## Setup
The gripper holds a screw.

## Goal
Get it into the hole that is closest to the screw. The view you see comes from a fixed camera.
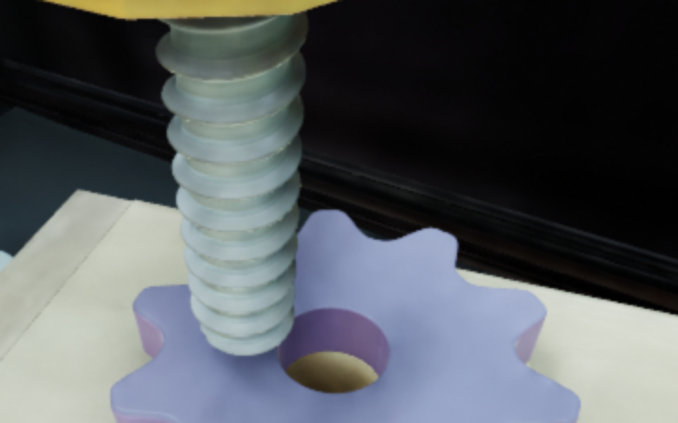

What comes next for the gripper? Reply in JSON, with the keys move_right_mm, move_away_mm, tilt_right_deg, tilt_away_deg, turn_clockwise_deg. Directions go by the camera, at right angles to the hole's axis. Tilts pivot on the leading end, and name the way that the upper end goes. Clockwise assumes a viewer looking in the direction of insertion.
{"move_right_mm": 10.0, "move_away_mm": -0.8, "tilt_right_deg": -2, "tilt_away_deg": 5, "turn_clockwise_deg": 0}
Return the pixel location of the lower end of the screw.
(247, 320)
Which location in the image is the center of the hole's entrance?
(332, 347)
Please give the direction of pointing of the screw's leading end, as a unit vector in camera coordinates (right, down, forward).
[0.06, 0.65, 0.76]
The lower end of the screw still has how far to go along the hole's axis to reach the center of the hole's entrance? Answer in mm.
4 mm
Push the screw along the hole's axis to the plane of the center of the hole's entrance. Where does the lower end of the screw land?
(248, 343)
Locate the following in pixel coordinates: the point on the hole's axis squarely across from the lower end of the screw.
(333, 324)
